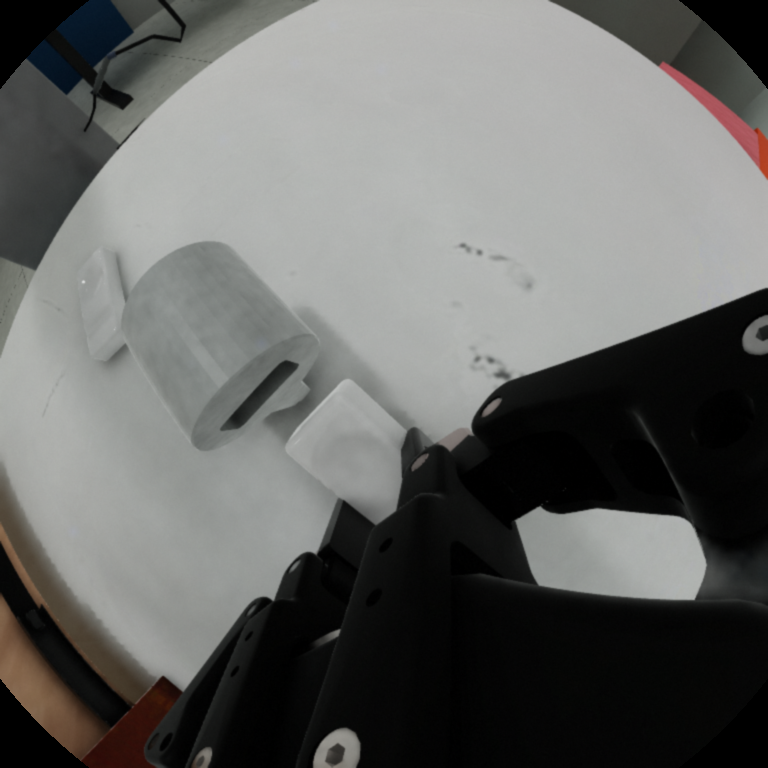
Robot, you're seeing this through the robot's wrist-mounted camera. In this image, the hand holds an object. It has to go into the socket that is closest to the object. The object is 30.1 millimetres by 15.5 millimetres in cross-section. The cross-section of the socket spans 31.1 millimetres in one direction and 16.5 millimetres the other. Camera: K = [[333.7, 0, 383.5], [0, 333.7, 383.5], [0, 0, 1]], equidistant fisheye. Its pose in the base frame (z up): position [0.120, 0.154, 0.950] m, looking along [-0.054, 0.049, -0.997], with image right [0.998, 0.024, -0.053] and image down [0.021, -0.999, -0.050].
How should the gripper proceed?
Tilt the object's tail end 5.2° left and 11.5° to the near side, pivoting on its leading end. Twist it 18.7° clockwise, as seen from its tail end. Shift the object 10 mm left and 4 mm to the near side. Then guide it straight in.
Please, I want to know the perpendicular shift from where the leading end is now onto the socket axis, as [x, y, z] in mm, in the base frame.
[-5.8, -5.9, 6.4]
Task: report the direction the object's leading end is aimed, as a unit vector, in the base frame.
[-0.72, 0.66, 0.22]
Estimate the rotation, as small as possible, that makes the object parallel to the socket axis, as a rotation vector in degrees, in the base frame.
[-9, -9, -2]
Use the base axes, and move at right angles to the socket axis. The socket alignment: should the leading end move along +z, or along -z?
+z
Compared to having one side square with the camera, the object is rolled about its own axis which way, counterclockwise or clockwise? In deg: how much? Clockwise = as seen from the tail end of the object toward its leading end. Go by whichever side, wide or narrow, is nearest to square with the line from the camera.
30.8° counterclockwise
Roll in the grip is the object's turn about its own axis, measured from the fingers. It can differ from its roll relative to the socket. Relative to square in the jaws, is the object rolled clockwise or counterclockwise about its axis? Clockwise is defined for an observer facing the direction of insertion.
counterclockwise
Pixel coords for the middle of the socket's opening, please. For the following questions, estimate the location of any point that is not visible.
[259, 397]
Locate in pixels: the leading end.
[313, 412]
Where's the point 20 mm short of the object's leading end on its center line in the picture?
[358, 453]
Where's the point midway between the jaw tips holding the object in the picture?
[394, 481]
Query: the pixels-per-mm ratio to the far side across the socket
0.9
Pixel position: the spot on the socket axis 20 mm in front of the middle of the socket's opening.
[301, 444]
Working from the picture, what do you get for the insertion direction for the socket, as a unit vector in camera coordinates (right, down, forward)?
[-0.70, -0.71, 0.07]
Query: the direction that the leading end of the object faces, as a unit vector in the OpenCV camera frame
[-0.72, -0.68, -0.14]
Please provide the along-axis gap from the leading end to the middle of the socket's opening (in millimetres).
14
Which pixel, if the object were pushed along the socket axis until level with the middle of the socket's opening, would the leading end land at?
[284, 379]
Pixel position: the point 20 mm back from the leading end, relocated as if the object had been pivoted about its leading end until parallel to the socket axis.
[356, 457]
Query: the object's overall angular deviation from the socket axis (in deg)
12.6
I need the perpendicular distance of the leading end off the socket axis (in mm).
10
